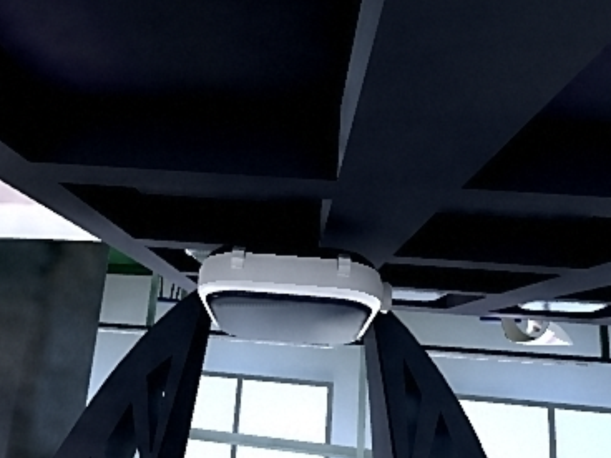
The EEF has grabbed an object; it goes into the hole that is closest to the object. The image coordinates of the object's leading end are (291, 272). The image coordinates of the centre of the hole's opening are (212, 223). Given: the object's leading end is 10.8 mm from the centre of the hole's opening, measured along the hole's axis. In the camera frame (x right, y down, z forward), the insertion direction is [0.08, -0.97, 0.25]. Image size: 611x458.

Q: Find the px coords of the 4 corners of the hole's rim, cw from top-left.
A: (55, 181), (333, 199), (319, 251), (133, 238)

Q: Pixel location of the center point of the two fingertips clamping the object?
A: (290, 283)

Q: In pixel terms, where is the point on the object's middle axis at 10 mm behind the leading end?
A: (287, 315)

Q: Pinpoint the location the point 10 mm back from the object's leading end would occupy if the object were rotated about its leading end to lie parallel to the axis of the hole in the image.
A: (288, 316)

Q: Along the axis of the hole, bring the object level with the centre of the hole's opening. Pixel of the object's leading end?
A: (294, 226)

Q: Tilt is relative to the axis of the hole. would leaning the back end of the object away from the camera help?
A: yes

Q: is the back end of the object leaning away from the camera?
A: no

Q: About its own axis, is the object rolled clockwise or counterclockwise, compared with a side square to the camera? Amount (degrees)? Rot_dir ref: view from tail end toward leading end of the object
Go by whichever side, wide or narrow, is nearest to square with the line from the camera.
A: Counterclockwise, 1 degree

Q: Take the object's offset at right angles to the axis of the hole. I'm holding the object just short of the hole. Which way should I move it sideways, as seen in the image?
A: Left.

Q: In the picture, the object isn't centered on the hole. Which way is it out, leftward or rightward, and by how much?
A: Rightward, 19.2 mm

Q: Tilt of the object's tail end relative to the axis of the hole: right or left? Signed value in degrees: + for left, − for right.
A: +1

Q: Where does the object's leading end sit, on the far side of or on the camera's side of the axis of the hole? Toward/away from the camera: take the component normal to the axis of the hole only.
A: Camera's side

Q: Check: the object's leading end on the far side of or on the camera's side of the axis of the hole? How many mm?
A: Camera's side, 3.8 mm
